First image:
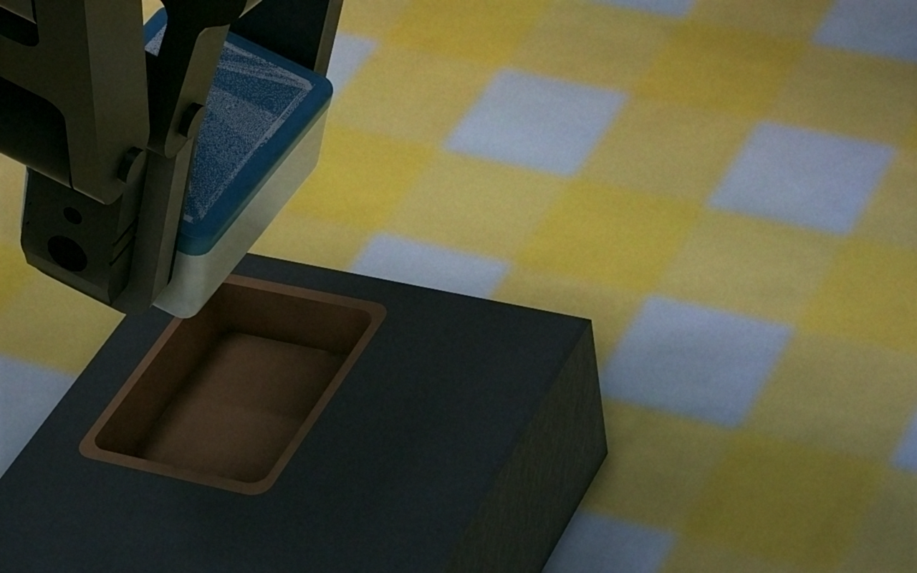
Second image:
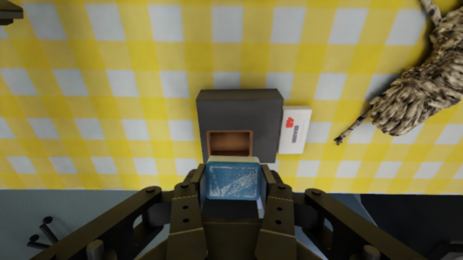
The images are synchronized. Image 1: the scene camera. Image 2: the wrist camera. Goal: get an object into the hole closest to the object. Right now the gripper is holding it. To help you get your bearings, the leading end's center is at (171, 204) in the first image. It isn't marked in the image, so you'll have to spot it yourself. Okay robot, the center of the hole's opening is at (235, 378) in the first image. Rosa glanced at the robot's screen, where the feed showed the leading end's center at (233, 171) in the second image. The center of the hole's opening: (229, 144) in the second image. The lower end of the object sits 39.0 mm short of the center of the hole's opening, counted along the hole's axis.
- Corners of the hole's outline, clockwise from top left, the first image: (212, 279), (377, 312), (260, 486), (88, 446)
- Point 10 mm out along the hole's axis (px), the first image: (224, 332)
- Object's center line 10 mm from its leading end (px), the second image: (233, 176)
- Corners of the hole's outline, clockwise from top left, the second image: (208, 132), (250, 131), (249, 156), (210, 156)
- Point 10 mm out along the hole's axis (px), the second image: (229, 150)
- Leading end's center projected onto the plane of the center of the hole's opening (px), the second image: (233, 146)
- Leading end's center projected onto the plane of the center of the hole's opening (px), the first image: (215, 390)

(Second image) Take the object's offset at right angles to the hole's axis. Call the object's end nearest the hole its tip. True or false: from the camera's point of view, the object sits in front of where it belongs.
False

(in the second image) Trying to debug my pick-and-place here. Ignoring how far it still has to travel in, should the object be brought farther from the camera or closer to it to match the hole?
Closer

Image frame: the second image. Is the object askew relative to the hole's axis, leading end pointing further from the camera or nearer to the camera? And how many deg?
19 degrees further

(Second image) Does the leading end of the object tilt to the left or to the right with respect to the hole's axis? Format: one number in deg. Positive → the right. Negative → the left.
1

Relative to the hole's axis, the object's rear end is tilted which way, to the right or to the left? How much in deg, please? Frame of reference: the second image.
1 degree left

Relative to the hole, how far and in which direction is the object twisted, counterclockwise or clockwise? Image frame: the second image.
It's twisted 2° clockwise.

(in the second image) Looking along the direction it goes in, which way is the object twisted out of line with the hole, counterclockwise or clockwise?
It's twisted 2° clockwise out of line.

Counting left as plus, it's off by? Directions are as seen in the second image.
-3.6 mm

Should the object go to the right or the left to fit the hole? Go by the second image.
It should go to the left.
